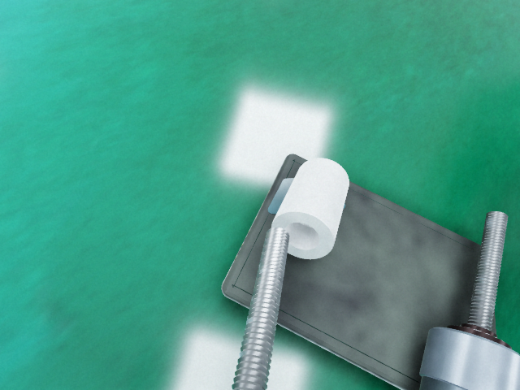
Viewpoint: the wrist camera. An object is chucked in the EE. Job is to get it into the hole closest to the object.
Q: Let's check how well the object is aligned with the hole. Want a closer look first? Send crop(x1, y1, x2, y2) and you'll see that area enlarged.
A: crop(180, 160, 360, 340)
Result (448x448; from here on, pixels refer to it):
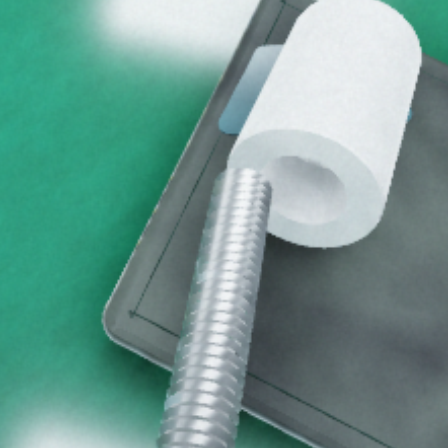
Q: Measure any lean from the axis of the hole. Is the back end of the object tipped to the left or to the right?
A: right
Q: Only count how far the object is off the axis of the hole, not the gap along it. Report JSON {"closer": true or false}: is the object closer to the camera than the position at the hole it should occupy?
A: {"closer": true}
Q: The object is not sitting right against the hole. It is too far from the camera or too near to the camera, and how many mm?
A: Too near to the camera, by 5 mm.
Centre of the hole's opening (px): (302, 191)
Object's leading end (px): (243, 189)
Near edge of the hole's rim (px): (315, 160)
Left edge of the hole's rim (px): (259, 172)
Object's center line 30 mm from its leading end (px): (204, 393)
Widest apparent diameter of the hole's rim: 92 px
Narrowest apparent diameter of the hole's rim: 63 px
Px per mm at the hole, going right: 6.9
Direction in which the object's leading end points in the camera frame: [0.18, -0.63, 0.75]
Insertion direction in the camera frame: [0.35, -0.58, 0.74]
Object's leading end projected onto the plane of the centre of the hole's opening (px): (261, 148)
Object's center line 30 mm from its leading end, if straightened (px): (157, 377)
